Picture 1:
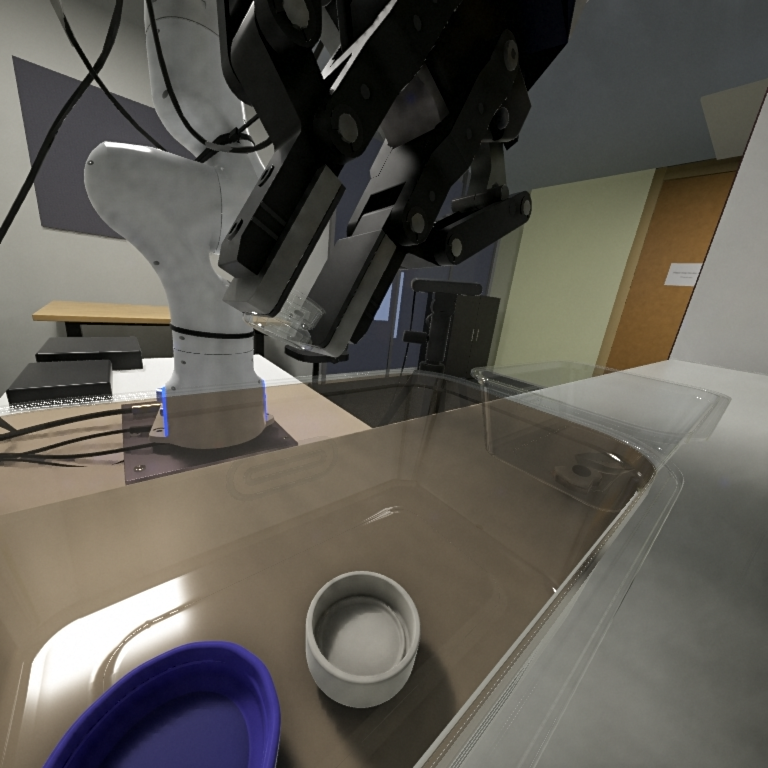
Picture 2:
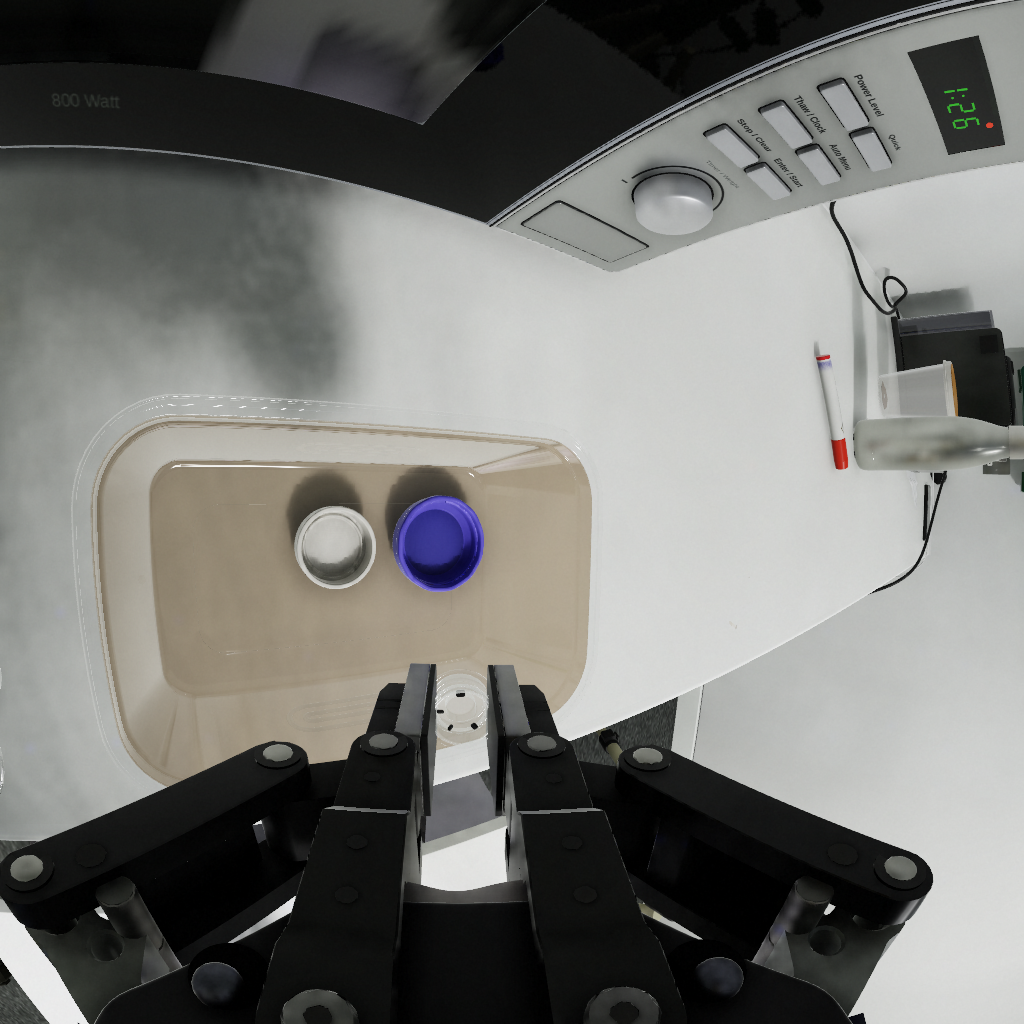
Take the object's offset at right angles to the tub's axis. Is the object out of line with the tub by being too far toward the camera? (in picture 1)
No
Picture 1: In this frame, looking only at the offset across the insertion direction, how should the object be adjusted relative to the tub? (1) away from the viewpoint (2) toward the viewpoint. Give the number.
2
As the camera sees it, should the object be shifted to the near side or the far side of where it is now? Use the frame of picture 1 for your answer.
the near side
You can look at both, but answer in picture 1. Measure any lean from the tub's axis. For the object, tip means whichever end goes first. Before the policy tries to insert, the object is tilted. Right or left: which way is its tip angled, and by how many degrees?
Left, 22 degrees
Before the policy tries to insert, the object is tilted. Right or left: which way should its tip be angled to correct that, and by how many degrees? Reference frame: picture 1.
Right, 22 degrees
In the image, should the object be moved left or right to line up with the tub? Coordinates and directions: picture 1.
Right
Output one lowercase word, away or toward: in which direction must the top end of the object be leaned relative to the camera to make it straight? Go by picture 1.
toward
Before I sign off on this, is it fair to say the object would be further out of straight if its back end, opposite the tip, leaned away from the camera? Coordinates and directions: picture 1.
Yes
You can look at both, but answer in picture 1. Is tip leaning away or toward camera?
toward
